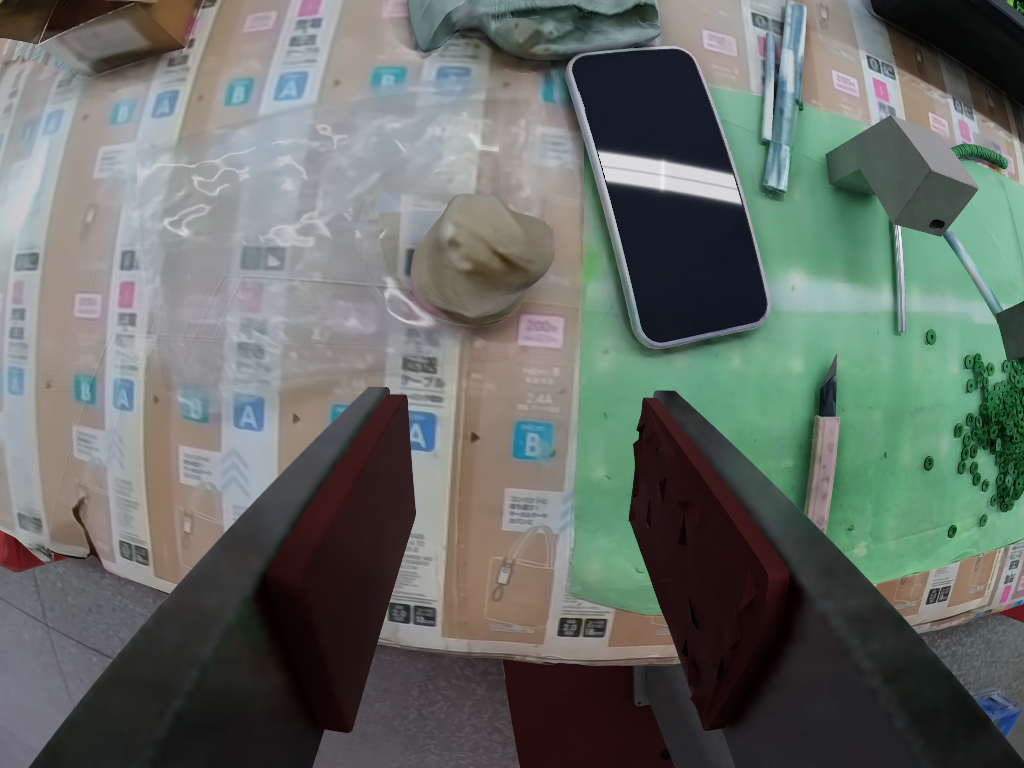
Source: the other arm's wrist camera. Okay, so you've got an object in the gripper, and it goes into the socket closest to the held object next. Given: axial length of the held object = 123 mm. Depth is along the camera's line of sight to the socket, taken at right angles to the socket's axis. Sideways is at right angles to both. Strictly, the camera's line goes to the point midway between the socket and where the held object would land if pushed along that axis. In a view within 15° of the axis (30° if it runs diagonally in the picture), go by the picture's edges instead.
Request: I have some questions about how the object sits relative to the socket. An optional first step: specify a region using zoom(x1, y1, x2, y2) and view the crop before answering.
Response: zoom(900, 200, 1000, 300)
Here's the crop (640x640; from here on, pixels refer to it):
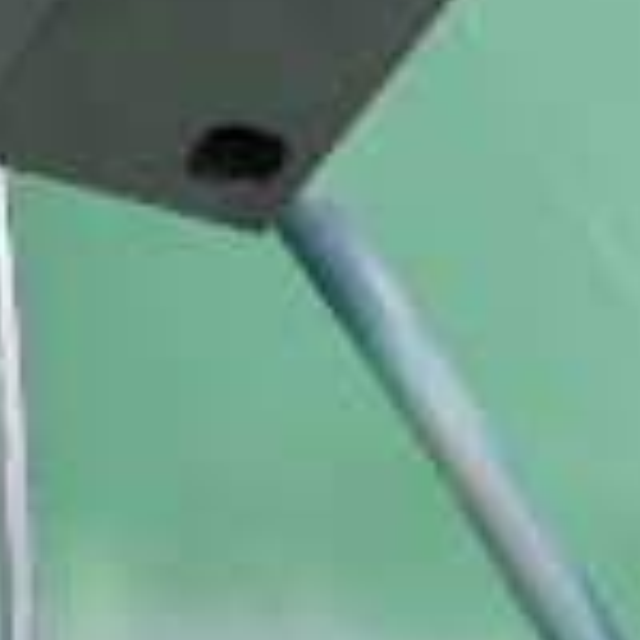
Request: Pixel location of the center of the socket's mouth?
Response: (237, 157)
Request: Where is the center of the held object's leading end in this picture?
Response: (304, 213)
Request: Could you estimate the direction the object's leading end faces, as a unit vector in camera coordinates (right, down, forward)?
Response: [-0.11, -0.86, 0.49]
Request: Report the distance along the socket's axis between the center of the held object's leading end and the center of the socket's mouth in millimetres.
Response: 6.2 mm
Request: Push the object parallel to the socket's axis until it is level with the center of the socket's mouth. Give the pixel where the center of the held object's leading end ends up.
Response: (271, 157)
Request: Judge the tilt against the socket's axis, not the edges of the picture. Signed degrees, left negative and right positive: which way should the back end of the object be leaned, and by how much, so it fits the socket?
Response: -6°
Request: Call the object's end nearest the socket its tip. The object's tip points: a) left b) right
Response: a
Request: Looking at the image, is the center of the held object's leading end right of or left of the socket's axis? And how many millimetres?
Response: 2.8 mm right
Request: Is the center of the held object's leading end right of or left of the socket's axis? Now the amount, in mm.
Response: 2.8 mm right
